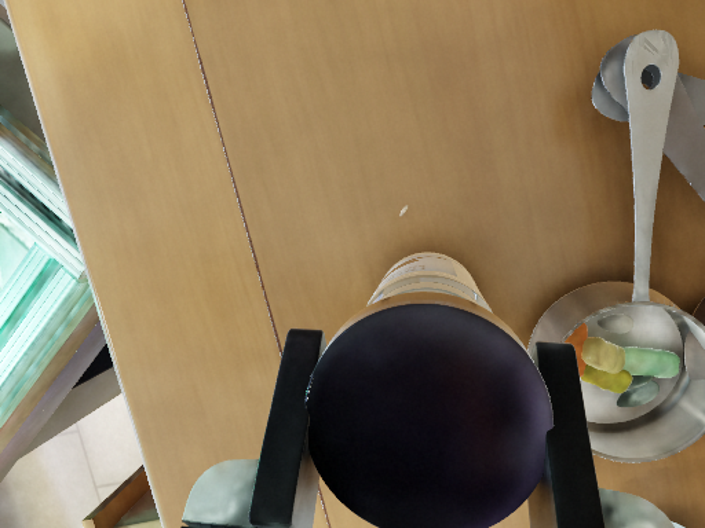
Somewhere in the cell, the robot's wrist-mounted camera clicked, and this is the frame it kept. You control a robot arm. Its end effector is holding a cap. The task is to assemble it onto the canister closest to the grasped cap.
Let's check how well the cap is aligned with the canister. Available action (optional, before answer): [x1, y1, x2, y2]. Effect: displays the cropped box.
[290, 148, 670, 528]
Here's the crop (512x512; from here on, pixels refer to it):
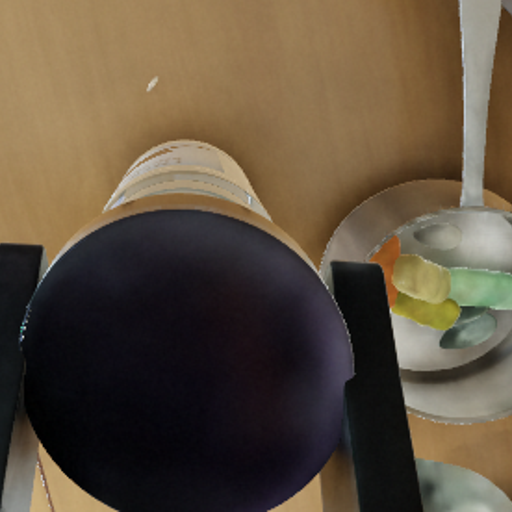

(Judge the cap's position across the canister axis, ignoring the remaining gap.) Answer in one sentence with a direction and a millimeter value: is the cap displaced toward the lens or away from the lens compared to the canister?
It is displaced 1.9 mm toward the lens.

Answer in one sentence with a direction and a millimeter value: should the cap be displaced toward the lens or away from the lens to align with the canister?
It should be displaced 1.9 mm away from the lens.

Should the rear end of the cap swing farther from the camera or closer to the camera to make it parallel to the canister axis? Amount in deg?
Closer, 1°

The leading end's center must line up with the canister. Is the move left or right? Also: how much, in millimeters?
Right, 0.3 mm

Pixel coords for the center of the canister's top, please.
[183, 285]

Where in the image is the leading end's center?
[180, 339]

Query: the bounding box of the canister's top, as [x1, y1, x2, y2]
[87, 189, 284, 379]

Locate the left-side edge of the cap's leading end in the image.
[34, 331]

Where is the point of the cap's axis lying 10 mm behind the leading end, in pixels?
[180, 368]

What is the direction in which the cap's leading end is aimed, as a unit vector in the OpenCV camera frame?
[0.14, -0.13, 0.98]

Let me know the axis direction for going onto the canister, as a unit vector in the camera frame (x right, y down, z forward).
[0.14, -0.11, 0.98]

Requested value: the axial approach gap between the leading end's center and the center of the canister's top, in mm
33.6 mm

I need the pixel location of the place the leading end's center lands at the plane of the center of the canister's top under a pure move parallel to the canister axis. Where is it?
[182, 275]

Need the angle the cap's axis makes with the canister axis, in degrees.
1°
